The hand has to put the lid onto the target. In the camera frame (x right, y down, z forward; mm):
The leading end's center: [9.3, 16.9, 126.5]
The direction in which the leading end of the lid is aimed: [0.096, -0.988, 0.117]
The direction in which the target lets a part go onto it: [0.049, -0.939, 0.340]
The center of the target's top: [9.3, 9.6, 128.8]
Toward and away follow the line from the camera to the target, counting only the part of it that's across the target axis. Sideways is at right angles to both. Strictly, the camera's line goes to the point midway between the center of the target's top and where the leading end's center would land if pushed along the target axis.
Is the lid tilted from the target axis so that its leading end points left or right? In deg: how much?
4 deg right

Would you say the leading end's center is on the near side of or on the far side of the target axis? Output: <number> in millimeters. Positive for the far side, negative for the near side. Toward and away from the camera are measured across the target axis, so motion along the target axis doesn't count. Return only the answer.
0.4

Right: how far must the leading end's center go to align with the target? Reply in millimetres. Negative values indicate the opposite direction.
-0.3

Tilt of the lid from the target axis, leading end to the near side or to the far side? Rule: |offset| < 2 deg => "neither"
near side
